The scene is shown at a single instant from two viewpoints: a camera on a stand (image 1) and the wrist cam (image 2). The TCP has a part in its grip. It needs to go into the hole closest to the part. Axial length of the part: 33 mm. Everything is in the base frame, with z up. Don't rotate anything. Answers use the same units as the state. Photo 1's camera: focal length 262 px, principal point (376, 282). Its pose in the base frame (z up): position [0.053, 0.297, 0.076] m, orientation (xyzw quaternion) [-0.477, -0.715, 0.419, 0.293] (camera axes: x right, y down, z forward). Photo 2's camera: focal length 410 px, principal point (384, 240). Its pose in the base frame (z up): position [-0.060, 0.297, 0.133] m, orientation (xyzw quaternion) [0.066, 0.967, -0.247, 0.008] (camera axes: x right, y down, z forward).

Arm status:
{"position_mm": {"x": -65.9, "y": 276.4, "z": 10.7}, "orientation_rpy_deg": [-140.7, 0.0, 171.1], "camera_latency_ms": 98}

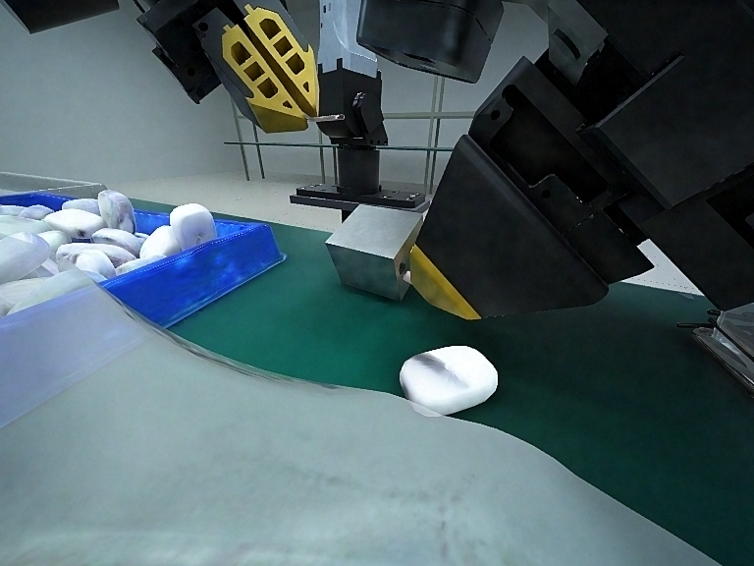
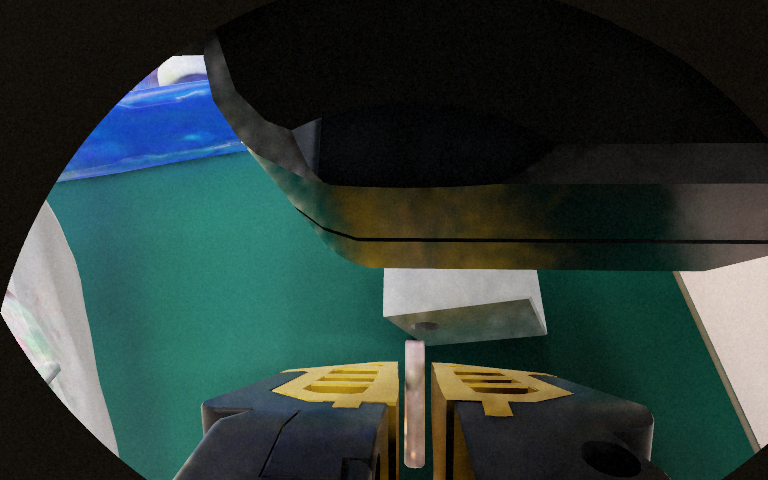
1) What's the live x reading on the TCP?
-65.9

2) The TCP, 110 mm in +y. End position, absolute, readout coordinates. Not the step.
{"x": -65.9, "y": 386.4, "z": 10.7}

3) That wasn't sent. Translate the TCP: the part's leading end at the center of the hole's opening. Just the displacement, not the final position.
{"x": -3.6, "y": -2.9, "z": 2.5}

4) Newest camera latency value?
98 ms
